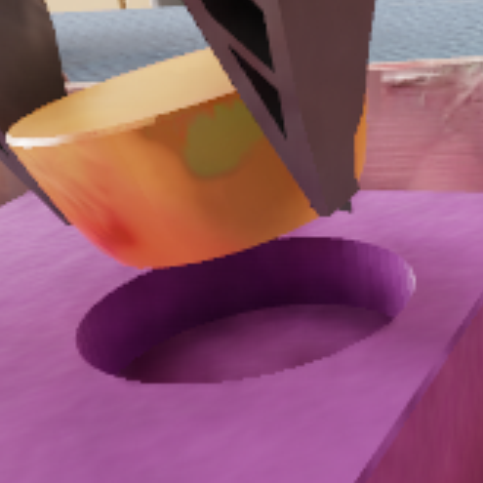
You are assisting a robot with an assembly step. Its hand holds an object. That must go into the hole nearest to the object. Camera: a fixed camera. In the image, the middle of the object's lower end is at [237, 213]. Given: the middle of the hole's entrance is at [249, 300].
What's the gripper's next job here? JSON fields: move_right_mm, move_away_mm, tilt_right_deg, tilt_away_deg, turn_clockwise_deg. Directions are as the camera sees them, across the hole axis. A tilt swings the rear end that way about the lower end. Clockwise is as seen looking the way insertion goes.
{"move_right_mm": -0.7, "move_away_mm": -4.3, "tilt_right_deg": 8, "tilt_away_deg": -4, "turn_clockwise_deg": 0}
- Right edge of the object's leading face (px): [364, 172]
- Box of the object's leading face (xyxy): [106, 163, 366, 272]
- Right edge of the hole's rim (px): [411, 268]
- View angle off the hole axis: 66.7°
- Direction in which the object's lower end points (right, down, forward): [0.24, 0.89, 0.39]
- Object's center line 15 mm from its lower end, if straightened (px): [212, 87]
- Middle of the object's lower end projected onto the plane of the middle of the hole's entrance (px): [252, 285]
